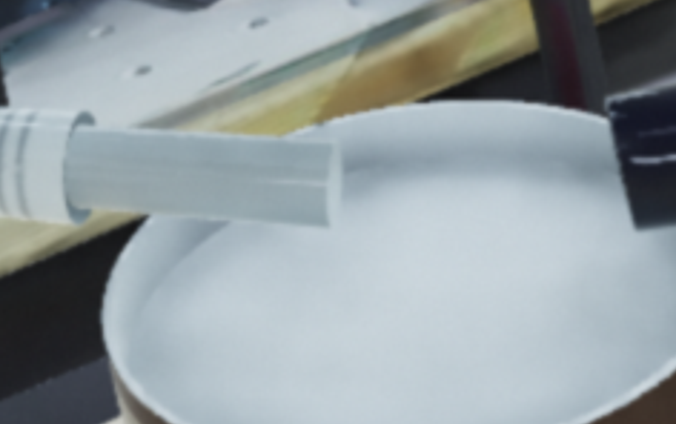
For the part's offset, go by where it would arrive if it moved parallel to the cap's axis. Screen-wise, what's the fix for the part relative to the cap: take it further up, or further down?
Take it further down on the screen.
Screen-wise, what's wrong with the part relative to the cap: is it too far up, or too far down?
It's too far up on the screen.
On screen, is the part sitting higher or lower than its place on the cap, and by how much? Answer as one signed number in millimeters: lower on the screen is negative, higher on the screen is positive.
+2.2 mm
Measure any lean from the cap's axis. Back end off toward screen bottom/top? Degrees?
Toward screen top, 13°
